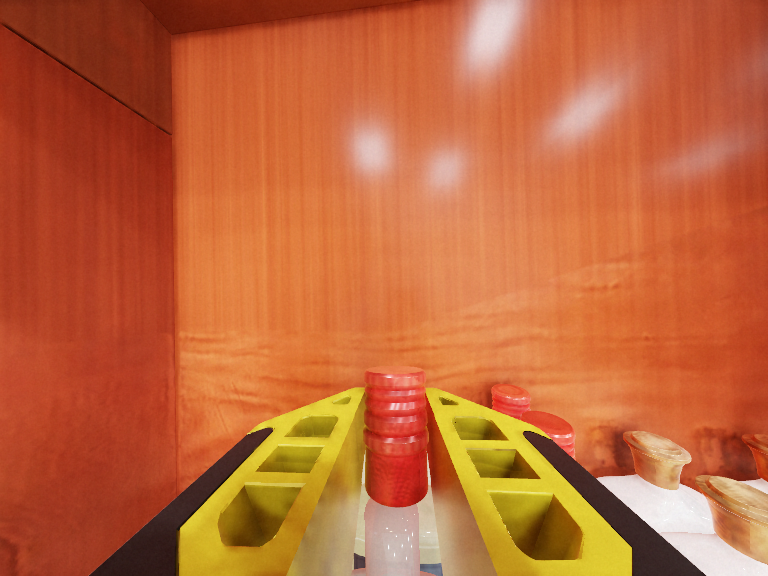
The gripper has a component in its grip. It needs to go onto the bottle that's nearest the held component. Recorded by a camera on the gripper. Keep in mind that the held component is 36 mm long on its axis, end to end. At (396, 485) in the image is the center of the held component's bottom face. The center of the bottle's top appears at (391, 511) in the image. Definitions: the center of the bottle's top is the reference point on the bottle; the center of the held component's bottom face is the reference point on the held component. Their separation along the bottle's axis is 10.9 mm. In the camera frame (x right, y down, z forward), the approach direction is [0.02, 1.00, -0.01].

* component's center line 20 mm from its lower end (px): (395, 419)
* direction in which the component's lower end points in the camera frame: [0.01, 0.98, -0.21]
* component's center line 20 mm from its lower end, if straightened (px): (394, 424)
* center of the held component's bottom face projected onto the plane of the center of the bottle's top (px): (397, 519)

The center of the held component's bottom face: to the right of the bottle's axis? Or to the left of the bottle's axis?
right

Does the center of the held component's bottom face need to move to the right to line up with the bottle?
no

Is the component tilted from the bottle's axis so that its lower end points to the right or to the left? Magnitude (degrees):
left, 1 deg

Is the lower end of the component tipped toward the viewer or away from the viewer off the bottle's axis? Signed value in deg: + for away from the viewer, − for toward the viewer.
-12

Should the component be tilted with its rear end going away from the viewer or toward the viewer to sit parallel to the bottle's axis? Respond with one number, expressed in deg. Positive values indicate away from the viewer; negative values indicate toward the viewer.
-12

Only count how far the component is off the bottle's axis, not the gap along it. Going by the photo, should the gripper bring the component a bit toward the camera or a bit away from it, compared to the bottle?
A bit away from the camera, 2.7 mm.
